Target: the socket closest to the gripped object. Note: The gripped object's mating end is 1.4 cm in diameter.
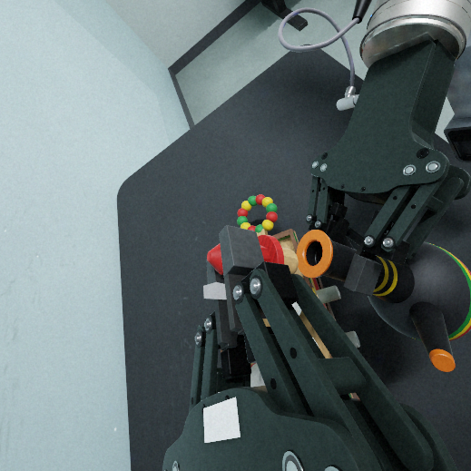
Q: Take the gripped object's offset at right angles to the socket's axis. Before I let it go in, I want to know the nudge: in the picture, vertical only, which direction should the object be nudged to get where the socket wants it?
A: Up
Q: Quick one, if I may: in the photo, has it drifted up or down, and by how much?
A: Down, 8.5 mm
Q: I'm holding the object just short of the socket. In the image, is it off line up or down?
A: down
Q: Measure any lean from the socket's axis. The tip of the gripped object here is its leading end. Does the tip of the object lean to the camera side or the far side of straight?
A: It leans to the far side, by 5°.
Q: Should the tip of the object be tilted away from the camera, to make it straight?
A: No
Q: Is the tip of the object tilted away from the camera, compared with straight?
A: Yes
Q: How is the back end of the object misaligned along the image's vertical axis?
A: Tilted down
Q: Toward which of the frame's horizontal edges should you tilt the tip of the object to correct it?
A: Toward the bottom edge
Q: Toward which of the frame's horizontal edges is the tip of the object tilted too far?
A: Toward the top edge
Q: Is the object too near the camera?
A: Yes
